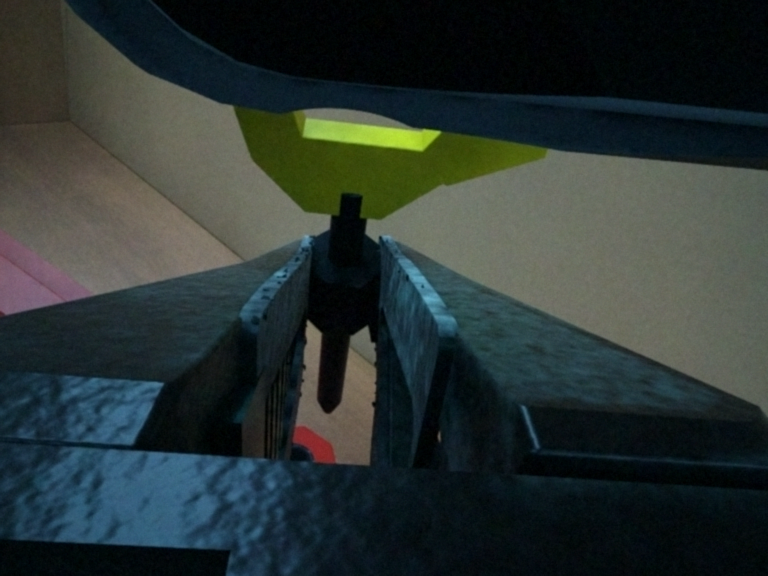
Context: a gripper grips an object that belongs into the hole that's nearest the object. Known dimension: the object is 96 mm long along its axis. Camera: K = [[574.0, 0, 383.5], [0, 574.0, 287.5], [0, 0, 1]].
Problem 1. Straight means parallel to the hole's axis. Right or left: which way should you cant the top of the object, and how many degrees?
Right, 5.7 degrees
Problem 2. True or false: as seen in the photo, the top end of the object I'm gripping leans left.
True
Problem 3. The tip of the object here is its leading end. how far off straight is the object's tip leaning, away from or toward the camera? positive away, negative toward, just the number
+12.5°
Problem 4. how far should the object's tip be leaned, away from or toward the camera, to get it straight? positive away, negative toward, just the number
-12.5°
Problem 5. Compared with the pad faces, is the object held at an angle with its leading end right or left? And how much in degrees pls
left, 0.1°
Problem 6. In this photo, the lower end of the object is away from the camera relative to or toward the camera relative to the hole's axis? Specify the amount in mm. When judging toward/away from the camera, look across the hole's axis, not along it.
away, 4.4 mm
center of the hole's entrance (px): (293, 460)
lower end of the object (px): (327, 409)
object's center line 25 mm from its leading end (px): (334, 351)
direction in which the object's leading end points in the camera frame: [-0.13, 0.66, 0.74]
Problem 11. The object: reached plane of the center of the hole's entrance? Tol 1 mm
no
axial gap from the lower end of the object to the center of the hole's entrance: 16.7 mm
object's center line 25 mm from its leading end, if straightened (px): (350, 335)
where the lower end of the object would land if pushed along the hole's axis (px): (315, 451)
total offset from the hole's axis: 6.5 mm
